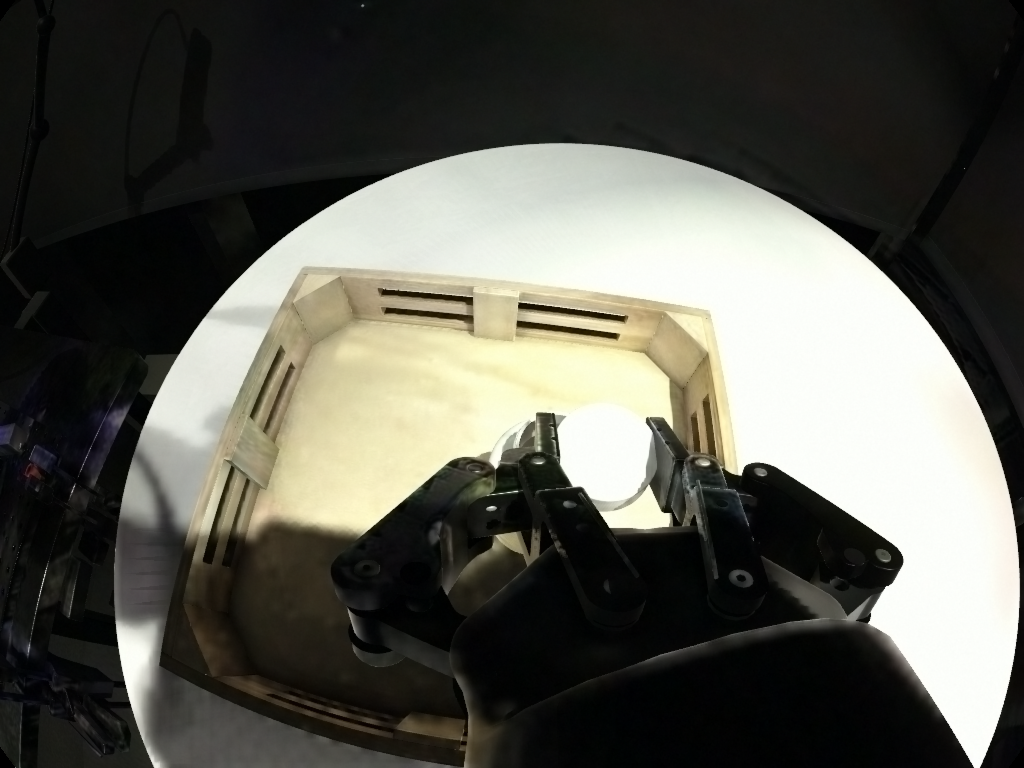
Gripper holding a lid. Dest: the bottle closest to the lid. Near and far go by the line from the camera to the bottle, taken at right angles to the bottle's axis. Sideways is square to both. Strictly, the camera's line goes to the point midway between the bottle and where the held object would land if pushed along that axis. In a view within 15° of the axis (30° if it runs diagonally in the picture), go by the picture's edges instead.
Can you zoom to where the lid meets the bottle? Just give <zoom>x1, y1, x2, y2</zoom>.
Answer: <zoom>450, 350, 720, 620</zoom>
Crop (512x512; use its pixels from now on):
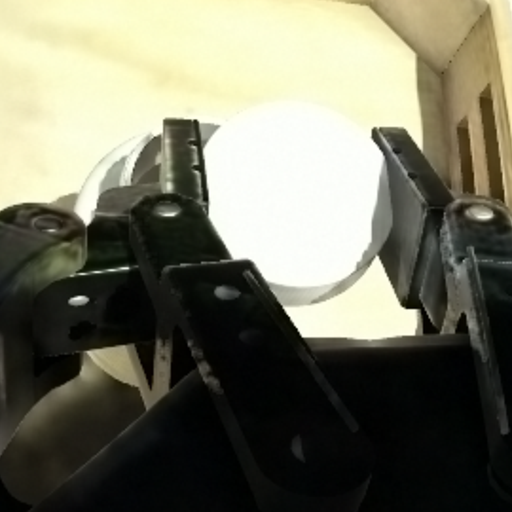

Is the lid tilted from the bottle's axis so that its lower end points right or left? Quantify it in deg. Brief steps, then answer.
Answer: Lower end at (286, 212)
10 mm back along its center line: (296, 191)
If it were straight, that would be at (298, 192)
The difference has a component of 3.2 px left
At about 5.18 px/mm, that's 3.2 / 5.18 = 0.6 mm
Its tail end leans asin(0.6 / 10) = 3° that way, so its lower end points right
Final answer: 3° right

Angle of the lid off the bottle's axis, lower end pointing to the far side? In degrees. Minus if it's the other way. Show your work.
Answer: If it were straight, the lid would be seen about 26° from end-on
It's seen about 27° from end-on
Its tail end leans 27 - 26 = 1° to the far side, so its lower end points to the near side
Final answer: -1

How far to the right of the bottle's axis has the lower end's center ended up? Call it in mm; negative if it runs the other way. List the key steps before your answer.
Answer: Lower end at (286, 212), bottle at (205, 187)
Gap along the axis ≈ 6.8 mm
Pushed straight on, it lands at (279, 224)
Its miss has a component of 82.7 px right
Scale that way ≈ 4.75 px/mm
Offset = 82.7 / 4.75 = 17.4 mm
Final answer: 17.4
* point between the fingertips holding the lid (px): (280, 165)
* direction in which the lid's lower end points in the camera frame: [0.00, 0.57, 0.82]
